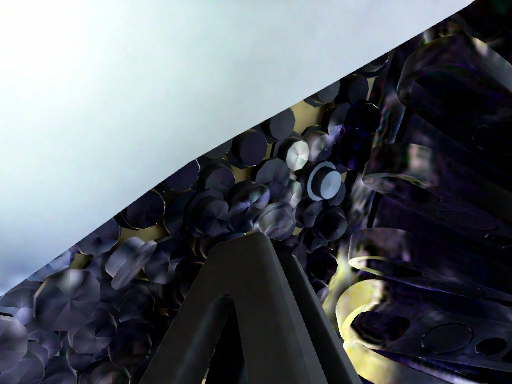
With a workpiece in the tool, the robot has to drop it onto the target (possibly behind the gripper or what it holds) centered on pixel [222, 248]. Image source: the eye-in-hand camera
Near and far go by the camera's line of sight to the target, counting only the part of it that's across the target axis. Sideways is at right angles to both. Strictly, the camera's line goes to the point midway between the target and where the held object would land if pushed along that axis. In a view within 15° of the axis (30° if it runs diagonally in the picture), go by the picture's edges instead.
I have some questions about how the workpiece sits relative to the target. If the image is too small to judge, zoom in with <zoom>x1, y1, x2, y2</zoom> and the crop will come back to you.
<zoom>160, 190, 270, 300</zoom>
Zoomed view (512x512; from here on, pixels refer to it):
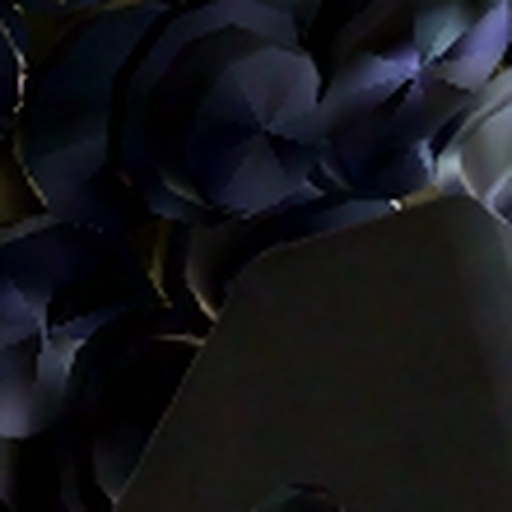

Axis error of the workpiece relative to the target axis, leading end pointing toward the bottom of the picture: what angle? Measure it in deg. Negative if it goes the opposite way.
-2

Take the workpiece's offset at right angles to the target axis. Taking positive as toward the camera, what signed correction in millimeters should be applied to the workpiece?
-4 mm

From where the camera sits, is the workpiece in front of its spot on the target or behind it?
in front

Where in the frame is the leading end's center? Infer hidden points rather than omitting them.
(323, 296)

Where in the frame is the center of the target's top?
(289, 273)

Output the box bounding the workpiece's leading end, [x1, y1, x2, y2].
[218, 190, 420, 400]

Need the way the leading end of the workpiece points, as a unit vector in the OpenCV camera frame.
[-0.58, -0.37, 0.73]

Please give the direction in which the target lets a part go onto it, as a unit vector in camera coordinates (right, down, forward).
[-0.59, -0.33, 0.73]

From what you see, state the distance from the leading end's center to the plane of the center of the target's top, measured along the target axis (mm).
7

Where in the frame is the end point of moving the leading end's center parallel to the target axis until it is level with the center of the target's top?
(258, 241)

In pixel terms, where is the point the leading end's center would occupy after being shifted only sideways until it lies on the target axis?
(355, 328)
